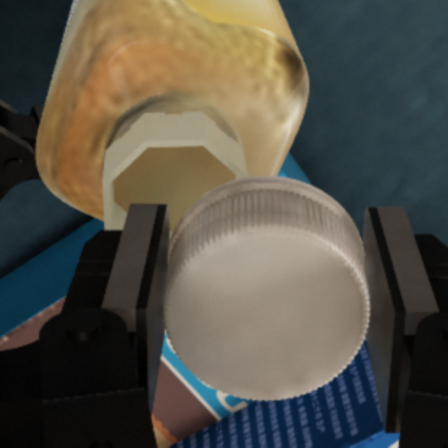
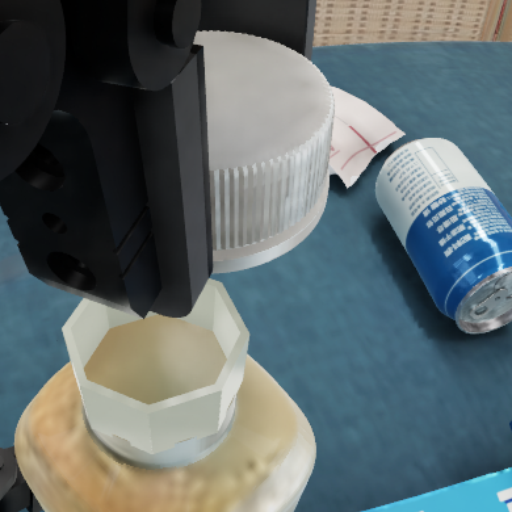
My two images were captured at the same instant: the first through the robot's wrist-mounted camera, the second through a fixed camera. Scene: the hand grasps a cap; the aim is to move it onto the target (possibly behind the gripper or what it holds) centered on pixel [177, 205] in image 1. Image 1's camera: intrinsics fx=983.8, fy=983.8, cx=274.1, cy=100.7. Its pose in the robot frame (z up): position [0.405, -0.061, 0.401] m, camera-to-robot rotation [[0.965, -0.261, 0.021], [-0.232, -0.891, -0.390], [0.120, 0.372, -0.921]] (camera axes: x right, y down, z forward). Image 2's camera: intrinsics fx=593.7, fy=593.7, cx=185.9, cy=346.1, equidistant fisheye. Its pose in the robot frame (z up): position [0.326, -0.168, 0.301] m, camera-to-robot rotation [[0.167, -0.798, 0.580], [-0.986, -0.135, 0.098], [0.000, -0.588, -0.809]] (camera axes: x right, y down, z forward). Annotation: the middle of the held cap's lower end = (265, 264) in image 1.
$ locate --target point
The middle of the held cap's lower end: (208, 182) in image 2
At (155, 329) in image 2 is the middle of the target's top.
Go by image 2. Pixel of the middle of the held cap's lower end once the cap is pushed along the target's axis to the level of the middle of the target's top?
(205, 270)
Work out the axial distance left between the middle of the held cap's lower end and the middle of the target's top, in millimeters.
20
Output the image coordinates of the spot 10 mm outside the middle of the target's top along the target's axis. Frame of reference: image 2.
(152, 289)
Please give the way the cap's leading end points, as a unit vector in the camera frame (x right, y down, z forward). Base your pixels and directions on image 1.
[-0.03, -0.36, 0.93]
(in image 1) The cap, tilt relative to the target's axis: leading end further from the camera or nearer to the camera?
Further
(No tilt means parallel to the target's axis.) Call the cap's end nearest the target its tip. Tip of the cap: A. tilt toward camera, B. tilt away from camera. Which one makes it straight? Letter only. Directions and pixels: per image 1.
A
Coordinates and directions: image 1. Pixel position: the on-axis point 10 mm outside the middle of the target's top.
(178, 230)
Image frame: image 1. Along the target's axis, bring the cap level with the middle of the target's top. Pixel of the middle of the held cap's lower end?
(254, 213)
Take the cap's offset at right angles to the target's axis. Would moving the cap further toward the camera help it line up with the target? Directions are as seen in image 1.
Yes
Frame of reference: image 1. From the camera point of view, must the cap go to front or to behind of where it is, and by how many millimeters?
To front, 4 mm
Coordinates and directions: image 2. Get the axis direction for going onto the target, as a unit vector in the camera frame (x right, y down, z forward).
[0.00, 0.59, 0.81]
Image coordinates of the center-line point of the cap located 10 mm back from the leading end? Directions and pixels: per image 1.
(266, 293)
